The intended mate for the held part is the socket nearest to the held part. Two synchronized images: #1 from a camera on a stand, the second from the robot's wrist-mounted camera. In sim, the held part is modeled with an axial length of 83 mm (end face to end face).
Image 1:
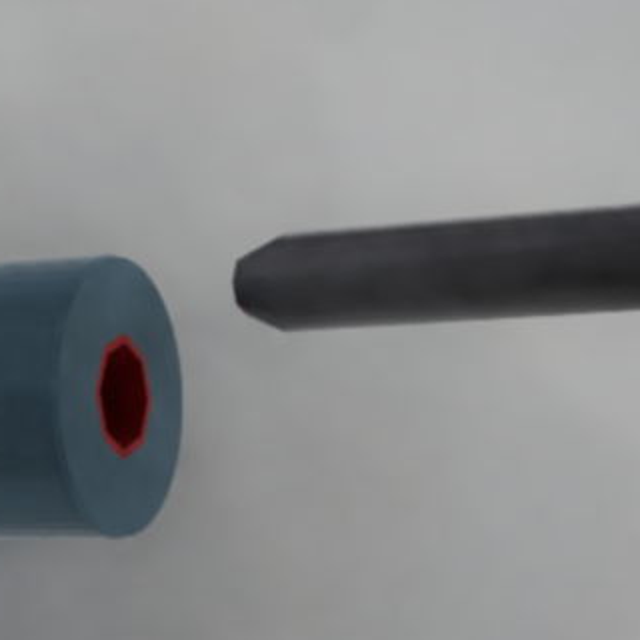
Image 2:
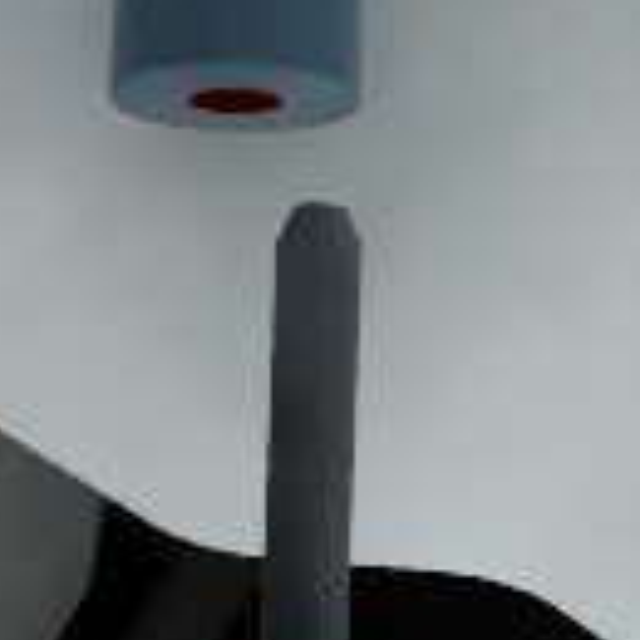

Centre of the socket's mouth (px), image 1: (124, 396)
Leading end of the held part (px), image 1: (243, 285)
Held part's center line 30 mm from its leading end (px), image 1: (579, 260)
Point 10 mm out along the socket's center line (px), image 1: (227, 392)
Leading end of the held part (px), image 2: (320, 207)
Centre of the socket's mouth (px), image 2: (234, 101)
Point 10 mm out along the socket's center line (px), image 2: (231, 199)
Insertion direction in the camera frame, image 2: [0.03, -0.99, -0.13]
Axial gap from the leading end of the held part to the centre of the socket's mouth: 11 mm
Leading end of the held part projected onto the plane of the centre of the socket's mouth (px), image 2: (323, 93)
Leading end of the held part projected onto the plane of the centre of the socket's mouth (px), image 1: (126, 292)
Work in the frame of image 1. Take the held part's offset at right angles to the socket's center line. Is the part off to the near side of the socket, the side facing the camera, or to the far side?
far
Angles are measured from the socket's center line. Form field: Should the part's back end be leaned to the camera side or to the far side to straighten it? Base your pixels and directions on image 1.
The back end should be leaned 3° to the far side.
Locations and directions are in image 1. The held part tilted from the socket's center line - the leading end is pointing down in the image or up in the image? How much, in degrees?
Down, 1 degree
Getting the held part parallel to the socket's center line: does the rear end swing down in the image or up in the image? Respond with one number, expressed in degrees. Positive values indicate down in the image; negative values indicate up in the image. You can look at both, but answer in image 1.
1
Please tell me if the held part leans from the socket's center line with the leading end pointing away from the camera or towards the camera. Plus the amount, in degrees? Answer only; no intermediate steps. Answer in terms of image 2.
Away, 3 degrees
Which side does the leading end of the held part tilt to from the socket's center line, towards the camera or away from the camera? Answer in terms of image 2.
Away
